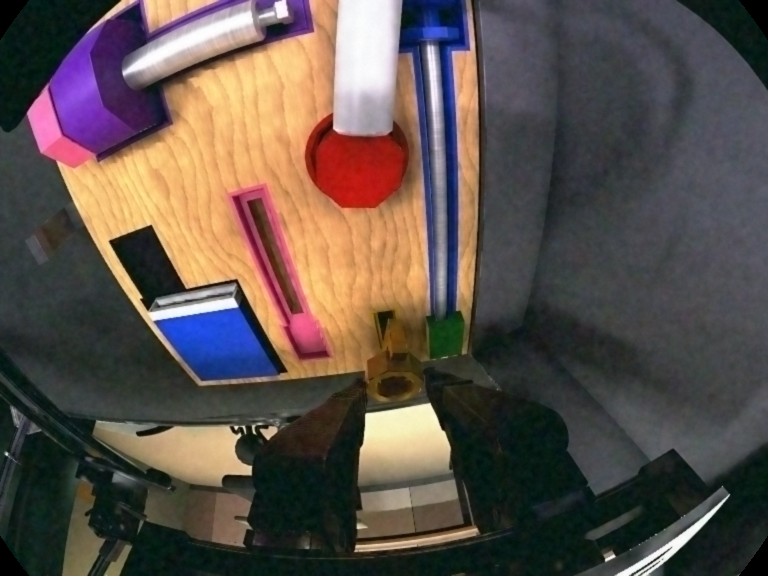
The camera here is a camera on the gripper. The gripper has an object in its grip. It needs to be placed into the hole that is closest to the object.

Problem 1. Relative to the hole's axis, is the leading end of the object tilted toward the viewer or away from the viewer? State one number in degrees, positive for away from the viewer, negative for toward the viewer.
1
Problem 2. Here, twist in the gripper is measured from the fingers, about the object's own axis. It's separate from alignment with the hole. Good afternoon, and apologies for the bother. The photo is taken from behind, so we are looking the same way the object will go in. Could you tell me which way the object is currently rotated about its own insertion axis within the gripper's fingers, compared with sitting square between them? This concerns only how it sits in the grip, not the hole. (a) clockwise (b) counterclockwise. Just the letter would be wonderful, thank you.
a
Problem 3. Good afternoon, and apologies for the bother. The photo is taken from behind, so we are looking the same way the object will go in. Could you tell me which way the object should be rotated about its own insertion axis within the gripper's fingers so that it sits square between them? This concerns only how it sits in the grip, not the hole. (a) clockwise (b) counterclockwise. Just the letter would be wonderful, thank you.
b
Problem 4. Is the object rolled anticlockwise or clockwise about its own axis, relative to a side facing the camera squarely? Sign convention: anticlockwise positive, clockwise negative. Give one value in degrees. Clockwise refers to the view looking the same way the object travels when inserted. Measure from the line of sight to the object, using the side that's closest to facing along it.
-13
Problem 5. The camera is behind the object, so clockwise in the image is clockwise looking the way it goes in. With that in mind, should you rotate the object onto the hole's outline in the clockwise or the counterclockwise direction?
Rotate it in the counterclockwise direction.
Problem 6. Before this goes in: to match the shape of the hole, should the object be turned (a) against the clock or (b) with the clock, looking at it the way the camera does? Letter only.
a
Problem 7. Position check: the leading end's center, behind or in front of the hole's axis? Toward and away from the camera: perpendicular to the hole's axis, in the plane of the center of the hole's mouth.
Behind
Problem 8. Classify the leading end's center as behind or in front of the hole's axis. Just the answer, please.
Behind
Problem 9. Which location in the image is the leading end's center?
(389, 342)
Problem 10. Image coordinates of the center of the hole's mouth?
(388, 338)
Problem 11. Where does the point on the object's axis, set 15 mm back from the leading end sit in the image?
(392, 365)
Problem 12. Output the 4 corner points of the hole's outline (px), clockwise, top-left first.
(374, 313), (393, 310), (400, 358), (383, 361)
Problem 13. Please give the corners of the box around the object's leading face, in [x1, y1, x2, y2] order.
[378, 318, 402, 363]
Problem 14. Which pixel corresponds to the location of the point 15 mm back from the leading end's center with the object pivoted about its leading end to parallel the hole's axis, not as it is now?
(392, 365)
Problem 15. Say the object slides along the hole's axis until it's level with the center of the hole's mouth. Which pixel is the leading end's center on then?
(389, 341)
